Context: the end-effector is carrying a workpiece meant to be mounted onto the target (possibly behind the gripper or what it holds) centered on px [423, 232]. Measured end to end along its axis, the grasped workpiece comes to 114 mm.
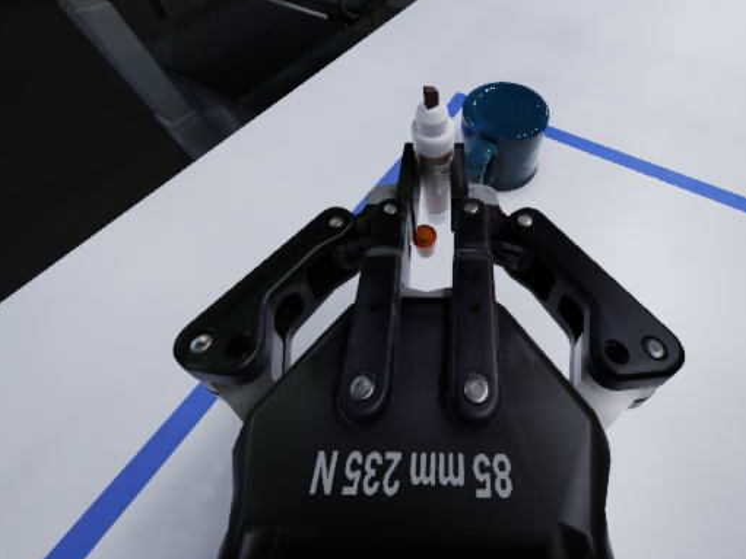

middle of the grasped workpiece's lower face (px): x=437, y=211
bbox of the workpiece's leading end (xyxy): [423, 197, 451, 224]
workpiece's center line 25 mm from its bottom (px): x=436, y=194
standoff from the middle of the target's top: 39 mm
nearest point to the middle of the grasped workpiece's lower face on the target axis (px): x=419, y=203
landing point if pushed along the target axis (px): x=439, y=239
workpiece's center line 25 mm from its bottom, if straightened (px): x=435, y=187
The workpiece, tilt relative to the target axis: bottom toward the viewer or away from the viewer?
away
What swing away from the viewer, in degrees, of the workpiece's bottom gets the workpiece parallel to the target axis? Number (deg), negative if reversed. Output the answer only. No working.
-9.9
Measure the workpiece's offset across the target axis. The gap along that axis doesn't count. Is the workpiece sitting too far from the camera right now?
No
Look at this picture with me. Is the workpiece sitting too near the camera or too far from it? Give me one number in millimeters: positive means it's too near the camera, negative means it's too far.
+7 mm
